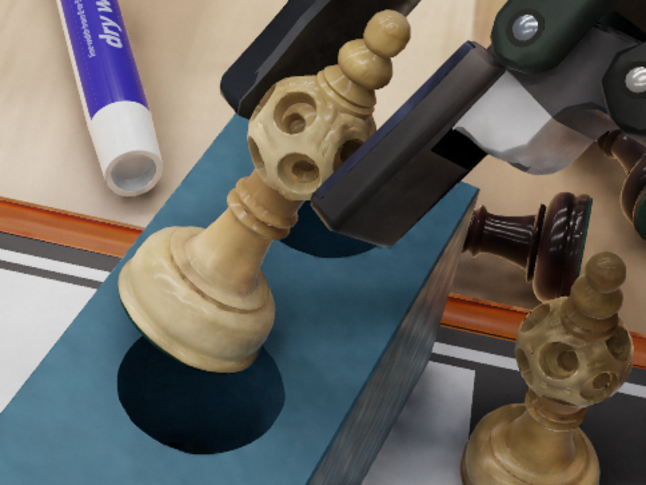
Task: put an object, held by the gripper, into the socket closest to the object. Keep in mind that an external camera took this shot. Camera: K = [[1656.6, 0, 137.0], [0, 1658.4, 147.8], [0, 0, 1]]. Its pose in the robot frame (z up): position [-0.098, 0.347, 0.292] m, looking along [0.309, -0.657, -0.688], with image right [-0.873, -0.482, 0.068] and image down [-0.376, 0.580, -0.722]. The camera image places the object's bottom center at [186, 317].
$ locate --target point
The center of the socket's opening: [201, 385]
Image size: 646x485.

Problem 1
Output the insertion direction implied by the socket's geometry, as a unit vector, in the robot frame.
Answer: [0.00, 0.00, -1.00]
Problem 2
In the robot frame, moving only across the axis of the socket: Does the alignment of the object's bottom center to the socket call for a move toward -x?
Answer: Yes
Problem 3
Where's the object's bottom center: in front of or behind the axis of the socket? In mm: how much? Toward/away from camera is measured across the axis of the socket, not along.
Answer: 8.5 mm behind
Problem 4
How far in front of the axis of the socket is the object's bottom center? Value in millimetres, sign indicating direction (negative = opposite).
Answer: -8.5
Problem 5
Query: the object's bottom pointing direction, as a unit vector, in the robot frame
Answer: [0.29, 0.35, -0.89]
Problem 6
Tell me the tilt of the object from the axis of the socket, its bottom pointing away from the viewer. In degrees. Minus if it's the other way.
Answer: -14
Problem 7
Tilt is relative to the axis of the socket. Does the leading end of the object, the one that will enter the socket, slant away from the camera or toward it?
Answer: toward
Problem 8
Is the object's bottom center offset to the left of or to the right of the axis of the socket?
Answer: Left
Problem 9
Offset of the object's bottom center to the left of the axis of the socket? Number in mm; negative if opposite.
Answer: 4.2
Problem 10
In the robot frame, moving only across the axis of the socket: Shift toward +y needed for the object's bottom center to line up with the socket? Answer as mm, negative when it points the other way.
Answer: 6.4
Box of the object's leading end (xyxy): [115, 259, 255, 377]
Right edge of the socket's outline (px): [285, 397]
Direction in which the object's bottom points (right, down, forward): [-0.48, 0.74, 0.48]
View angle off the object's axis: 58°
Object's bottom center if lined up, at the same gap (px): [205, 357]
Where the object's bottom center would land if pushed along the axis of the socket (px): [182, 344]
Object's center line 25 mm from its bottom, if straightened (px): [199, 218]
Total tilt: 27°
